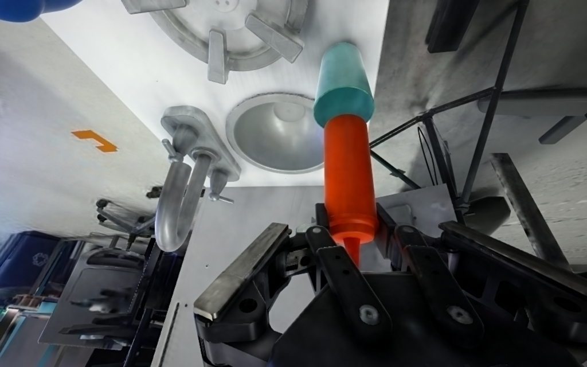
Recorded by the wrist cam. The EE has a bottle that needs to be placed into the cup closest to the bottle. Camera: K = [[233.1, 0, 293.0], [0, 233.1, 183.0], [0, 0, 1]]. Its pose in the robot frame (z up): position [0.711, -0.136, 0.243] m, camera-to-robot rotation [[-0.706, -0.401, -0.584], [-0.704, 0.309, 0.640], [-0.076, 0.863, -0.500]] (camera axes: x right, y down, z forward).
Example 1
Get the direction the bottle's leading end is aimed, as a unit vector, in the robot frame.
[0.01, 0.00, -1.00]
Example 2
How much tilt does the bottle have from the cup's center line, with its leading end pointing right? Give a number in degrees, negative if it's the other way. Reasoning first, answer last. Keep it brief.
Leading end at [345, 129]
50 mm back along its center line: [348, 180]
If it were straight, that would be at [347, 180]
The difference has a component of 0.7 px right
At about 1.42 px/mm, that's 0.7 / 1.42 = 0.5 mm
Its tail end leans asin(0.5 / 50) = 1° that way, so its leading end points left
So: -1
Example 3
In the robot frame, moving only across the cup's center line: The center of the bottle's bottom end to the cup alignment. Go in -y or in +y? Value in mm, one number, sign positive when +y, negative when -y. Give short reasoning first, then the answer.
Move right ≈ -0.9 mm, along [-0.54, -0.84, 0.00]
Move away from the camera ≈ -11.4 mm, along [-0.84, 0.54, 0.00]
y: -0.9 × -0.84 + -11.4 × 0.54 = -5.4 mm
So: -5.4
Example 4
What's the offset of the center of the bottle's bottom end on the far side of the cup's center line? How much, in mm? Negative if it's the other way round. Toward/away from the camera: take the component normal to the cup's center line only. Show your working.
Leading end at [345, 129], cup at [343, 112]
Gap along the axis ≈ 7.7 mm
Pushed straight in, it lands at [344, 122]
Its miss has a component of 10.2 px away from the camera
Scale that way ≈ 0.9 px/mm
Offset = 10.2 / 0.9 = 11.3 mm
So: 11.3
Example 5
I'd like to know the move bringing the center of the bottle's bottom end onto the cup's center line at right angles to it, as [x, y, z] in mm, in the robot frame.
[10.1, -5.4, 0.0]
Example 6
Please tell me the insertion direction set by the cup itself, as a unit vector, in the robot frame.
[0.00, 0.00, -1.00]
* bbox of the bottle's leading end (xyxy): [323, 113, 367, 142]
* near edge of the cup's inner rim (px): [342, 87]
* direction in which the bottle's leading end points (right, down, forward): [0.06, -0.87, 0.49]
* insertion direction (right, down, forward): [0.08, -0.86, 0.50]
